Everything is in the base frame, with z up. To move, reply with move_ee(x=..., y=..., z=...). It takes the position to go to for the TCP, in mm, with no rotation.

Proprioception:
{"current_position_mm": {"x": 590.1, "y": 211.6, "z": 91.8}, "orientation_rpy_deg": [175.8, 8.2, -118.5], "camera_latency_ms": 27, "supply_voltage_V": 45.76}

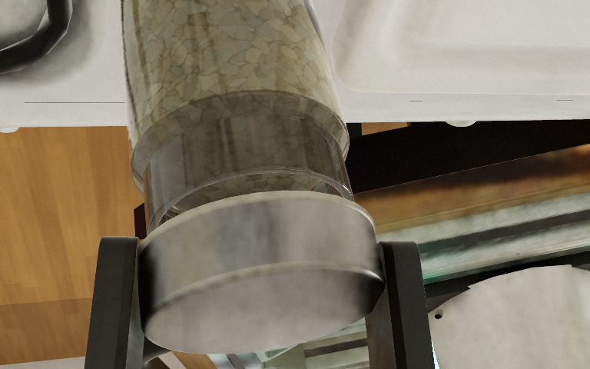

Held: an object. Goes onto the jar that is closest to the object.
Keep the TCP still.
move_ee(x=590.1, y=211.6, z=91.8)
